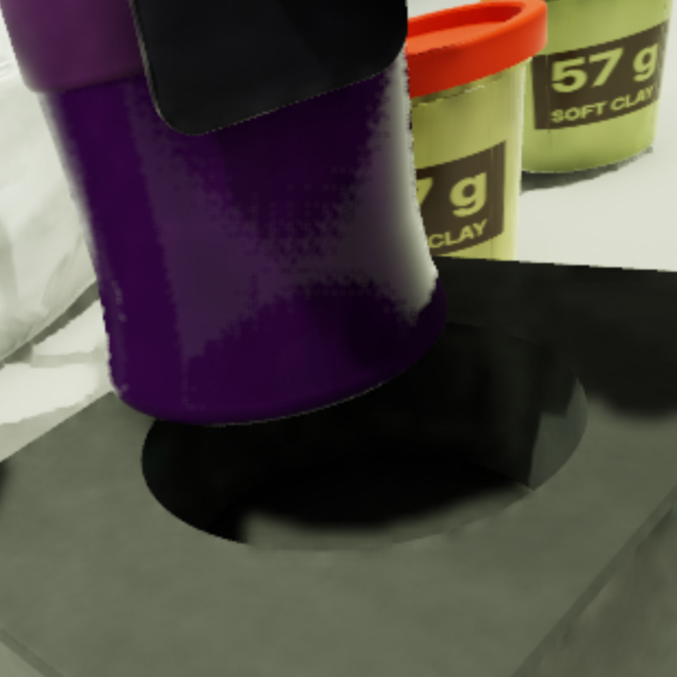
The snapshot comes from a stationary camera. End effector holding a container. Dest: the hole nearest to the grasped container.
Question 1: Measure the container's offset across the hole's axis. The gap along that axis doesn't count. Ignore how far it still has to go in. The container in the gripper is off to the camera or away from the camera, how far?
Away from the camera, 21.2 mm.
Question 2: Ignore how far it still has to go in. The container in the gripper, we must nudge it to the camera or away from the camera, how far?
To the camera, 21.2 mm.
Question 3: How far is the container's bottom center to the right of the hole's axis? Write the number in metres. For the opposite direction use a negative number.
-0.0075
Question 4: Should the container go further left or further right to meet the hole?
right
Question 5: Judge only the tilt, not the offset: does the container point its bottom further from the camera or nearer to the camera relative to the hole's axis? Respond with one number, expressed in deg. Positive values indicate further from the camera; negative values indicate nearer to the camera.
0
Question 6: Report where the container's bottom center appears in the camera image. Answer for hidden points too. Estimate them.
(269, 341)
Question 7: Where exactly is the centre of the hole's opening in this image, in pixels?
(343, 415)
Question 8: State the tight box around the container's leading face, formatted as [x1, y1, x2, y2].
[110, 273, 448, 429]
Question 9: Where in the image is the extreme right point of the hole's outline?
(575, 374)
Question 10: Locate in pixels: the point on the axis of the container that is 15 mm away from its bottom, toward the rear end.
(249, 239)
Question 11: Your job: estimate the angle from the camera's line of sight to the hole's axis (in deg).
59
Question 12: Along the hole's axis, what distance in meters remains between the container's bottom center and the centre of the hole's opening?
0.0015 m
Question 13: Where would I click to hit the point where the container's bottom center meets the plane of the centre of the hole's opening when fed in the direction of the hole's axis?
(271, 351)
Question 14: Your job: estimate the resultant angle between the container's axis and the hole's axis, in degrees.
0
